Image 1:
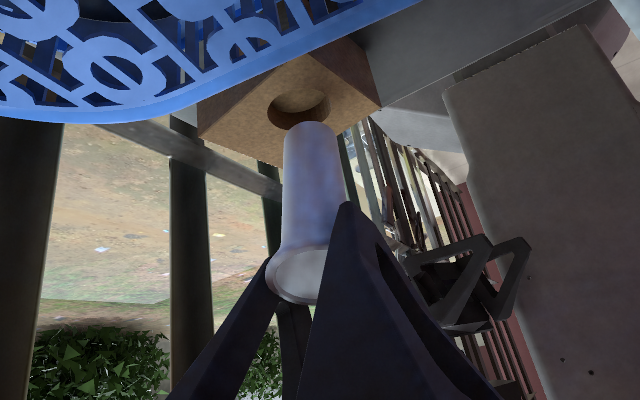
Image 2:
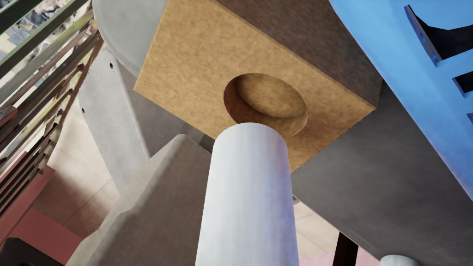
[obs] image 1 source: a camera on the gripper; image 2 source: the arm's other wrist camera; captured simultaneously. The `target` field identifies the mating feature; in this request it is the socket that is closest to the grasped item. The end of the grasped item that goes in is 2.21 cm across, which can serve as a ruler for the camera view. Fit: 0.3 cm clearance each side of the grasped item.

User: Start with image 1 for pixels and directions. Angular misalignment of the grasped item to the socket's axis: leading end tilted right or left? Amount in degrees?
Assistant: 4 degrees right

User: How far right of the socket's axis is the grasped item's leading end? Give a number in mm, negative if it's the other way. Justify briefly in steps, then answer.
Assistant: Leading end at [310, 143], socket at [299, 111]
Gap along the axis ≈ 17.2 mm
Pushed straight in, it lands at [304, 110]
Its miss has a component of 4.7 px right
Scale that way ≈ 2.31 px/mm
Offset = 4.7 / 2.31 = 2.0 mm
=> 2.0

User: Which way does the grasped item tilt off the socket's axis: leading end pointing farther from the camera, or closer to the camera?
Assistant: Farther

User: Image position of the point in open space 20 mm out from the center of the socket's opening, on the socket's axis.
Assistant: [306, 149]

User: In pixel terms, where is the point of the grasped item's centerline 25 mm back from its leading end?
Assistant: [313, 183]

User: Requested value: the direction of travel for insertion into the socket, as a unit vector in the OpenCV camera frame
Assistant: [-0.17, -0.89, 0.41]

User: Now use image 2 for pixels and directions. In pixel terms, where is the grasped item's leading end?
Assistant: [250, 152]

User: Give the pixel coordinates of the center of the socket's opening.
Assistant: [264, 108]

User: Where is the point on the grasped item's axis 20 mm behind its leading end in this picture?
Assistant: [248, 200]

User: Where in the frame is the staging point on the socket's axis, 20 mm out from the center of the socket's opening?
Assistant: [243, 154]

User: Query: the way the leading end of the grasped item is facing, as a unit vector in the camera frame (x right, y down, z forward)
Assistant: [0.04, -0.58, 0.81]

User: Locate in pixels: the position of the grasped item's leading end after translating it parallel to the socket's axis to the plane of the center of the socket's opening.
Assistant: [267, 112]

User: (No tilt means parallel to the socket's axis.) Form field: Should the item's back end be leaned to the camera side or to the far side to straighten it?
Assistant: The back end should be leaned 17° to the far side.

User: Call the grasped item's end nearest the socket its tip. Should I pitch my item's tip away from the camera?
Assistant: No.
